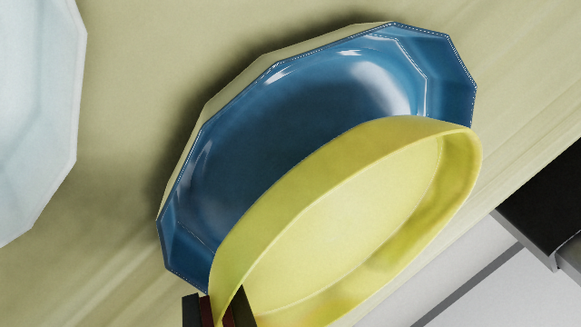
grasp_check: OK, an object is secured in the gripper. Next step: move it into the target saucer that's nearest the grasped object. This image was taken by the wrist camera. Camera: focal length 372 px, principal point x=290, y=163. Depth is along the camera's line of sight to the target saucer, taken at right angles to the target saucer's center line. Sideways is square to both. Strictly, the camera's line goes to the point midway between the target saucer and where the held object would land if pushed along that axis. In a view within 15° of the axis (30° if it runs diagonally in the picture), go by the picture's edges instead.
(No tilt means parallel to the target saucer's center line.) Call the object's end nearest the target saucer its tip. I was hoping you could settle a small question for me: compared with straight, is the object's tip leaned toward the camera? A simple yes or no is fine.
Yes
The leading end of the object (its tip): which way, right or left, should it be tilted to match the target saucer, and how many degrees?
Right, 3.5°
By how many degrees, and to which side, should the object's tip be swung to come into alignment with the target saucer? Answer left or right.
3.5 degrees, right
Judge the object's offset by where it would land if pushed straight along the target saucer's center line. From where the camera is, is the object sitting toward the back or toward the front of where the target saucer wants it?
front
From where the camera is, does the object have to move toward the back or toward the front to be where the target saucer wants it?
back
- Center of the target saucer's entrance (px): x=336, y=193
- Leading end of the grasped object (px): x=334, y=225
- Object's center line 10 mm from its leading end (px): x=350, y=245
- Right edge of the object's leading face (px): x=438, y=139
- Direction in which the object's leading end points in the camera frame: [-0.52, -0.64, 0.57]
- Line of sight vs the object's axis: 66.9°
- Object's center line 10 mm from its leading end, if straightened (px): x=348, y=246
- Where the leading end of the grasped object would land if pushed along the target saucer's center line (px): x=315, y=199
